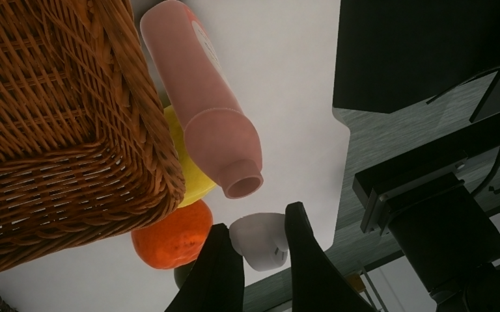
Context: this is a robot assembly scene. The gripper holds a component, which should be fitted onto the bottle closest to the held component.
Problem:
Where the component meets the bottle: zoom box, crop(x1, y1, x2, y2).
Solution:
crop(200, 160, 350, 310)
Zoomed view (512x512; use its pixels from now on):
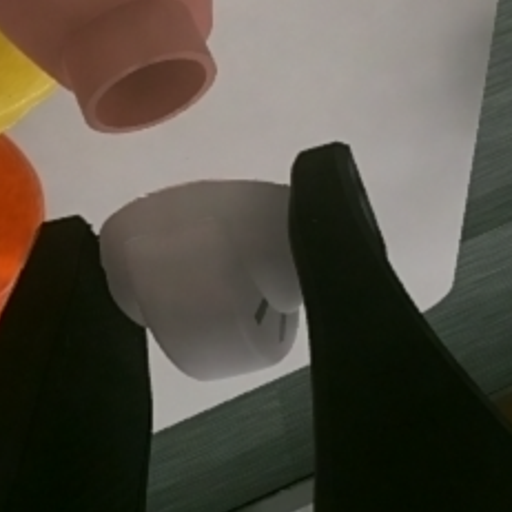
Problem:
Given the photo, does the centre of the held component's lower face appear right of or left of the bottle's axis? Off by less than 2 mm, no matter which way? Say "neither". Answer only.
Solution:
neither
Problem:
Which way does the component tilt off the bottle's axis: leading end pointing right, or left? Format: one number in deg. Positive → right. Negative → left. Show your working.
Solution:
Leading end at (209, 220)
10 mm back along its center line: (218, 296)
If it were straight, that would be at (240, 290)
The difference has a component of 22.0 px left
At about 8.1 px/mm, that's 22.0 / 8.1 = 2.7 mm
Its back end leans asin(2.7 / 10) = 16° that way, so its leading end points right
So: 16
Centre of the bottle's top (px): (151, 94)
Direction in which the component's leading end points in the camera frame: [-0.10, -0.85, 0.52]
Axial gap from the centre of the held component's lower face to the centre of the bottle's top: 18.9 mm
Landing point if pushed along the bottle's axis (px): (155, 98)
